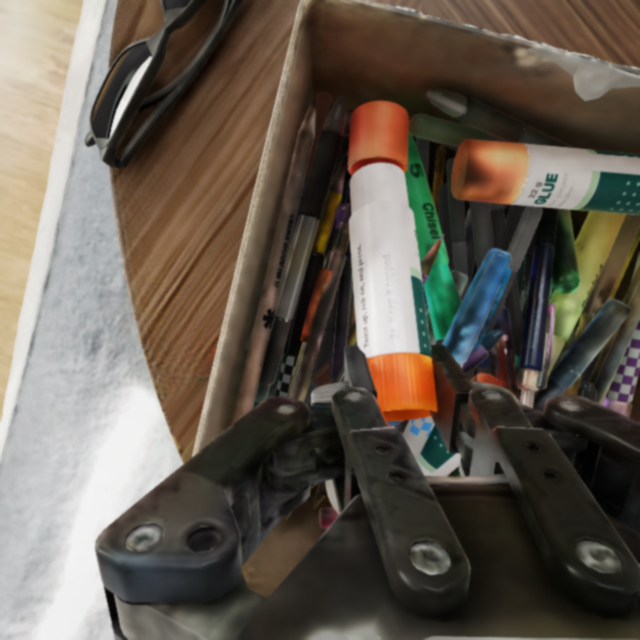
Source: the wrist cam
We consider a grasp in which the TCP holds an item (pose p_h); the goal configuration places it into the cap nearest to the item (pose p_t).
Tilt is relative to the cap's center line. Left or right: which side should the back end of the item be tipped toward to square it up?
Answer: Left
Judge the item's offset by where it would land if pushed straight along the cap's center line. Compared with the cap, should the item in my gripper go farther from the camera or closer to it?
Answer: It should go farther from the camera.
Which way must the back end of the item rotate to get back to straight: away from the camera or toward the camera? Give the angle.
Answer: Away from the camera, 14.5°
